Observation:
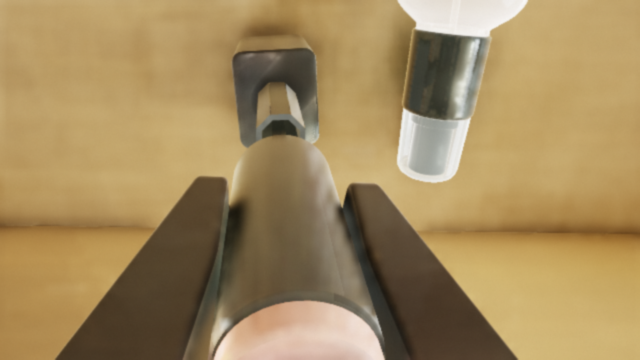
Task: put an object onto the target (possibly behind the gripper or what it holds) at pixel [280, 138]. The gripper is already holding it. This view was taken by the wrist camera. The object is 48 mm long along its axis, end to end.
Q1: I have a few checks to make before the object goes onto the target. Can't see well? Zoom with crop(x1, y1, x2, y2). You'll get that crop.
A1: crop(110, 50, 420, 360)
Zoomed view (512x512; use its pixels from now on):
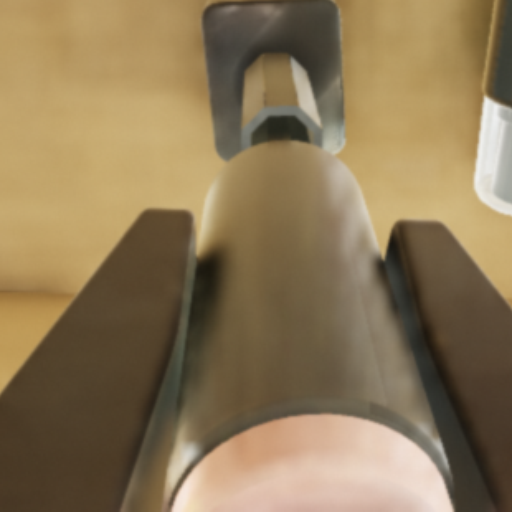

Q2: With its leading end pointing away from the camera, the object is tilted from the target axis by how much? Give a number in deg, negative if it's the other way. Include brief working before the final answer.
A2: Leading end at (285, 217)
30 mm back along its center line: (299, 384)
If it were straight, that would be at (299, 384)
The difference has a component of 0.4 px farther from the camera
At about 11.79 px/mm, that's 0.4 / 11.79 = 0.0 mm
Its rear end leans asin(0.0 / 30) = 0° that way
Answer: 0

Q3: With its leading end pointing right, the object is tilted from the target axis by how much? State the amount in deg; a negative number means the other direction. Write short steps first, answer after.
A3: Leading end at (285, 217)
30 mm back along its center line: (299, 384)
If it were straight, that would be at (299, 384)
The difference has a component of 0.3 px left
At about 14.23 px/mm, that's 0.3 / 14.23 = 0.0 mm
Its rear end leans asin(0.0 / 30) = 0° that way
Answer: 0

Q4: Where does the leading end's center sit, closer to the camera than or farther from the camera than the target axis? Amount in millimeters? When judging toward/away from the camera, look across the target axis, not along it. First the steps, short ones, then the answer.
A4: Leading end at (285, 217), target at (282, 146)
Gap along the axis ≈ 34.2 mm
Pushed straight on, it lands at (277, 125)
Its miss has a component of 20.6 px closer to the camera
Scale that way ≈ 6.48 px/mm
Offset = 20.6 / 6.48 = 3.2 mm
Answer: Closer, 3.2 mm

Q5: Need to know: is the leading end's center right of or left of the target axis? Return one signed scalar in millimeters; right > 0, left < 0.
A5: -0.5

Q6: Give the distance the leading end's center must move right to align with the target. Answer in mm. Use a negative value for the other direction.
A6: 0.5
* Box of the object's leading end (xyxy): [203, 140, 364, 287]
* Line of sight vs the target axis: 18°
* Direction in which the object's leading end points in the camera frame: [-0.11, -0.39, 0.91]
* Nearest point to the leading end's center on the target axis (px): (292, 243)
